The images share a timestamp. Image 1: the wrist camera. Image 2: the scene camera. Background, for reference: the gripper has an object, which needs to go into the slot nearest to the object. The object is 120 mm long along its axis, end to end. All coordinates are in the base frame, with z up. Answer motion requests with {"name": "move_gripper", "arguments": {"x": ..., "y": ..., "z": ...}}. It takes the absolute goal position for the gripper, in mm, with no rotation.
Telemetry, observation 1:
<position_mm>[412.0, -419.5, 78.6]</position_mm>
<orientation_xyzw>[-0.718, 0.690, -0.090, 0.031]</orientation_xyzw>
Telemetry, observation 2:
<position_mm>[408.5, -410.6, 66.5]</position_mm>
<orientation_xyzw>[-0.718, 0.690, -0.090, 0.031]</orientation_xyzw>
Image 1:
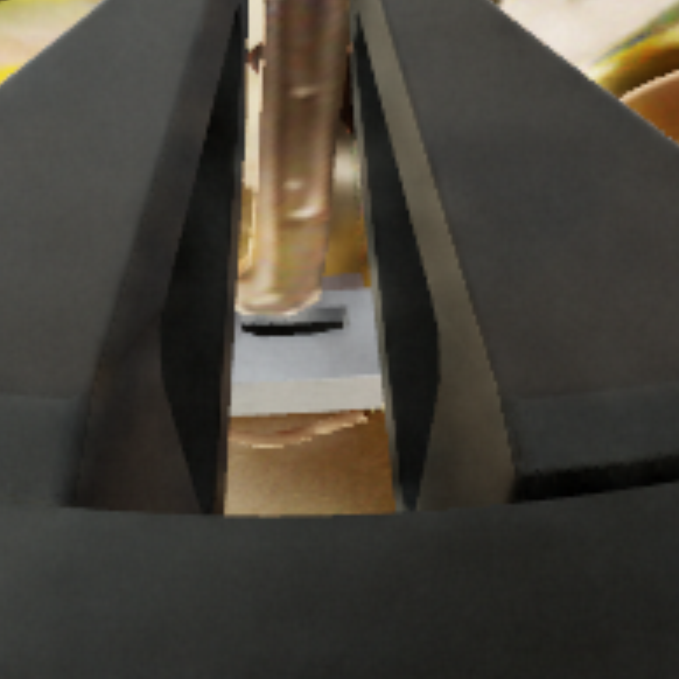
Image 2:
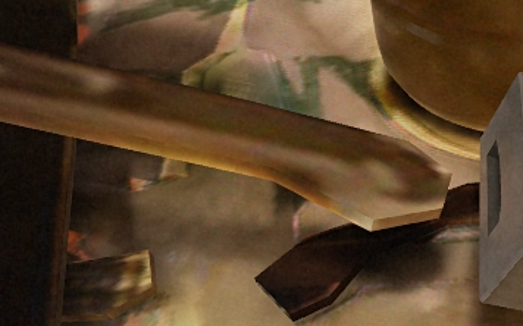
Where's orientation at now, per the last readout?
[-0.718, 0.690, -0.090, 0.031]

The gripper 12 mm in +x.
{"name": "move_gripper", "arguments": {"x": 420.5, "y": -410.6, "z": 66.5}}

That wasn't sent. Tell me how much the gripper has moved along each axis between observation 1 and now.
[-3.5, 8.9, -12.1]
